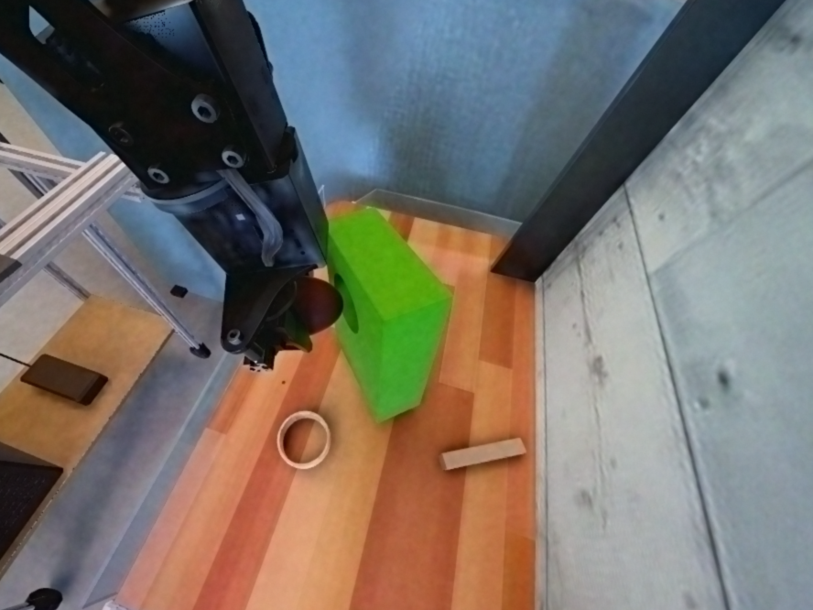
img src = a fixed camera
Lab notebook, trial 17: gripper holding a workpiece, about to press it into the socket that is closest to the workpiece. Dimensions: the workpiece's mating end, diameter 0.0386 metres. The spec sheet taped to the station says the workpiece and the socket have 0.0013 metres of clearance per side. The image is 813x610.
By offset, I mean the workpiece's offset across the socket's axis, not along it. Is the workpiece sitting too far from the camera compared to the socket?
No

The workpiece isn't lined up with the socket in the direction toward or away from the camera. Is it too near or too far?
Too near

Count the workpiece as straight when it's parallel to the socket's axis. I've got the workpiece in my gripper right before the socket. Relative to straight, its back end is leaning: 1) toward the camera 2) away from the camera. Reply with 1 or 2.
2

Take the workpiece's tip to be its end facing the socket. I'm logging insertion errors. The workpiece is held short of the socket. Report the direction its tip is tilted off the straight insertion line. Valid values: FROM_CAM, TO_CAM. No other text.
TO_CAM

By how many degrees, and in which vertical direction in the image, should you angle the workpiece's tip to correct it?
14° up

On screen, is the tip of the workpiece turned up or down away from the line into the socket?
down

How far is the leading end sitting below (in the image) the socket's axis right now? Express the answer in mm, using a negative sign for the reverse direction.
-1

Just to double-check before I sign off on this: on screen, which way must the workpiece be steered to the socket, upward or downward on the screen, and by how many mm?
Downward, 1 mm
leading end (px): (343, 302)
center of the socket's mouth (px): (345, 303)
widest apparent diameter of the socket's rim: 64 px
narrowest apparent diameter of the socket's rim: 14 px
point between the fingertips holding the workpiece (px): (299, 315)
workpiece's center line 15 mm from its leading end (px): (319, 304)
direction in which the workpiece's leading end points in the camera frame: [1.00, -0.09, 0.00]
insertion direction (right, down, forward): [0.92, -0.32, 0.22]
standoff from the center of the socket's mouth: 3 mm
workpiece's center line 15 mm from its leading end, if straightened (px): (320, 310)
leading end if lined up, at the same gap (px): (341, 305)
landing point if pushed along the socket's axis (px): (348, 301)
